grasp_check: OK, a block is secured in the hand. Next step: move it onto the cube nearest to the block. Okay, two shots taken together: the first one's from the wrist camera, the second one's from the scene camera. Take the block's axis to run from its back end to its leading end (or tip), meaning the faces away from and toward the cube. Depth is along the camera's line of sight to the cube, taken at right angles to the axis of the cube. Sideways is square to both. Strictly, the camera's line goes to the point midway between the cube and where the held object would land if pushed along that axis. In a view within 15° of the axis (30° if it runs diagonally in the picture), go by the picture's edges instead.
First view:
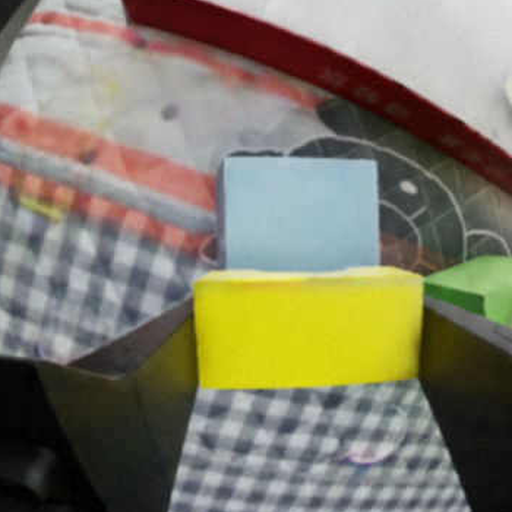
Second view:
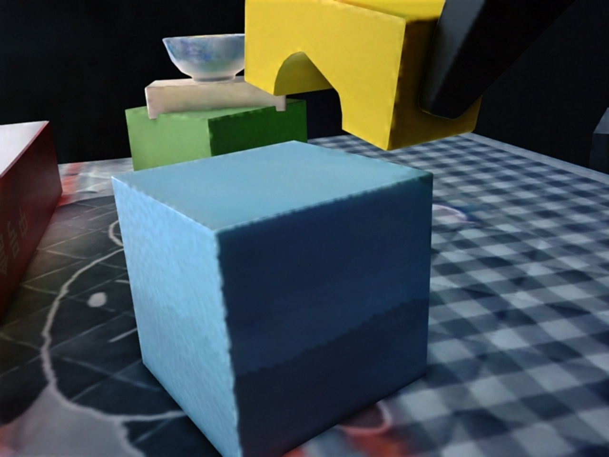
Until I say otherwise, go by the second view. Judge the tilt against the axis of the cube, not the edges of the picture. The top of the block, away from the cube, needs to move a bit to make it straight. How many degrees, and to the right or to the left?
6° to the left

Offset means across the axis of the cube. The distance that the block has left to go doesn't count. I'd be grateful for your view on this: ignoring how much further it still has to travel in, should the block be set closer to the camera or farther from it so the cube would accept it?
closer

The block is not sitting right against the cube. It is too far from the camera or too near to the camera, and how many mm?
Too far from the camera, by 8.0 mm.

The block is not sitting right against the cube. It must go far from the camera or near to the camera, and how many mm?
Near to the camera, by 8.0 mm.

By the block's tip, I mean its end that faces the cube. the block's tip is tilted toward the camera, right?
no

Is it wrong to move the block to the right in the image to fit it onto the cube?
Yes

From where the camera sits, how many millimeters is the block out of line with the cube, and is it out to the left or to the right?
22.5 mm, to the right
